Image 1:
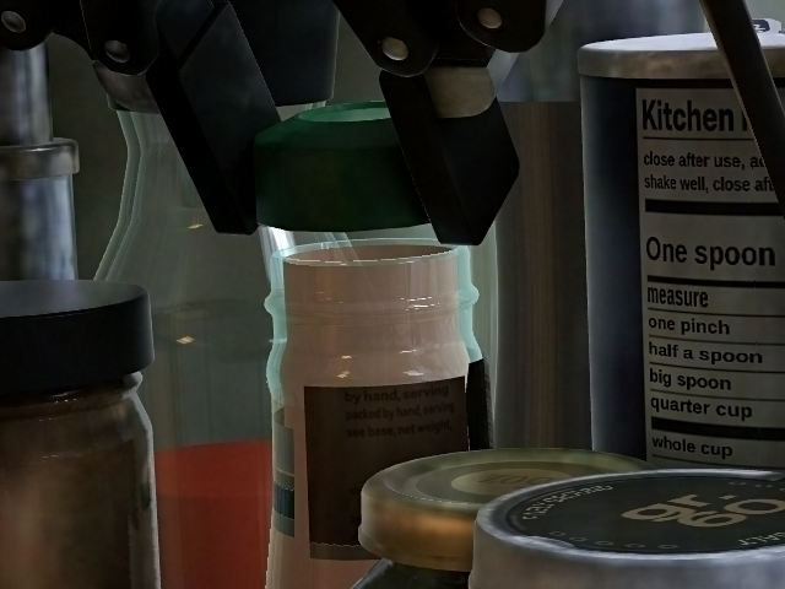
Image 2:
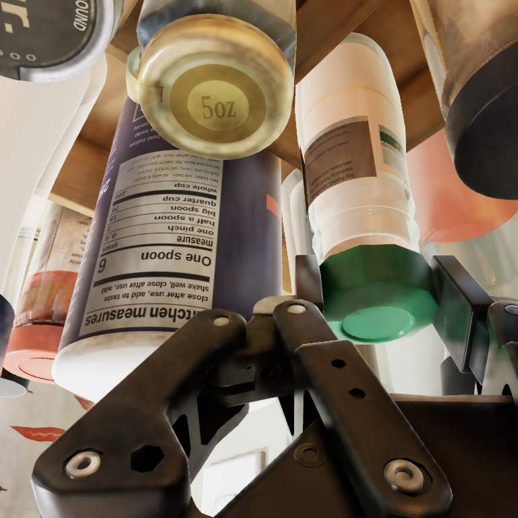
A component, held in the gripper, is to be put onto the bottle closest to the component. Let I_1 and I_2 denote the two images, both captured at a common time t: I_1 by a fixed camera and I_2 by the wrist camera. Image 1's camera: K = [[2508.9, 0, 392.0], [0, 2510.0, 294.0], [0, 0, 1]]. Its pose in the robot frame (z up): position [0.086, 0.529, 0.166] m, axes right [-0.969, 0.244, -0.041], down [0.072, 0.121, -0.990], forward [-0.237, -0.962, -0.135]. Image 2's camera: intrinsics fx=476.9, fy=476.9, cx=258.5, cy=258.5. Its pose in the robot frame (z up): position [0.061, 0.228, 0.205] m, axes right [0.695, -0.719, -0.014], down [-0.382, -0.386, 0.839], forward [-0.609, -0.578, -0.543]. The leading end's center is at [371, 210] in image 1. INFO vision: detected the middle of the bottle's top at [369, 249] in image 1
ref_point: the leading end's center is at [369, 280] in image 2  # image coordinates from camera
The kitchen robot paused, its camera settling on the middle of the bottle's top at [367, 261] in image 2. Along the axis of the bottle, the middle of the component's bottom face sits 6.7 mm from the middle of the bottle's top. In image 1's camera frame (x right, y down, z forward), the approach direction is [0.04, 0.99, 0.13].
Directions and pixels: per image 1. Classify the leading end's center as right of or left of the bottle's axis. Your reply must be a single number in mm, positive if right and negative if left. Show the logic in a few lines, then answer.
Leading end at [371, 210], bottle at [369, 249]
Gap along the axis ≈ 6.7 mm
Pushed straight on, it lands at [373, 247]
Its miss has a component of 4.1 px right
Scale that way ≈ 5.71 px/mm
Offset = 4.1 / 5.71 = 0.7 mm
Answer: +0.7

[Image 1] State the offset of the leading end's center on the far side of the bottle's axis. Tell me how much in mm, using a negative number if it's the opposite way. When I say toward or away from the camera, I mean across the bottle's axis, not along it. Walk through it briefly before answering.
Image 1: leading end at [371, 210], bottle at [369, 249]
Image 2: leading end at [369, 280], bottle at [367, 261]
Let g be the gap along the axis, d the offset away from image 1's camera, and s the offset to the right in image 1
s ≈ 0.7 mm
In image 1 it looks 6.8 mm out along the axis: 0.99 g + 0.12 d = 6.8
In image 2 it looks 6.7 mm out along the axis: 0.85 g + 0.5 d + 0.16 s = 6.7
Solving: g = 6.6 mm, d = 1.9 mm
Answer: +1.9

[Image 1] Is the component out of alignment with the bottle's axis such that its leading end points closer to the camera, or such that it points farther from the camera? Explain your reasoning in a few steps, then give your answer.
If it were straight, the component would be seen about 84° from end-on
It's seen about 80° from end-on
Its back end leans 84 - 80 = 4° closer to the camera, so its leading end points farther from the camera
Answer: farther

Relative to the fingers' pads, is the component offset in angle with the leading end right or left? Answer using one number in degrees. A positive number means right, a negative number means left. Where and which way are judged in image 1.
+1

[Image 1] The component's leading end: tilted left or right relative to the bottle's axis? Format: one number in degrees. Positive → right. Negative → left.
+2

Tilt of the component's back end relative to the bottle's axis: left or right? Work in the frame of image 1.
left
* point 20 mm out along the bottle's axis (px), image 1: [364, 134]
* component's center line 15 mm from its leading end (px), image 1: [365, 125]
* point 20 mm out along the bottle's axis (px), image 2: [374, 313]
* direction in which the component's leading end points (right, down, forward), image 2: [0.02, -0.79, 0.61]
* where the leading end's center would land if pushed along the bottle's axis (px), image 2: [367, 264]
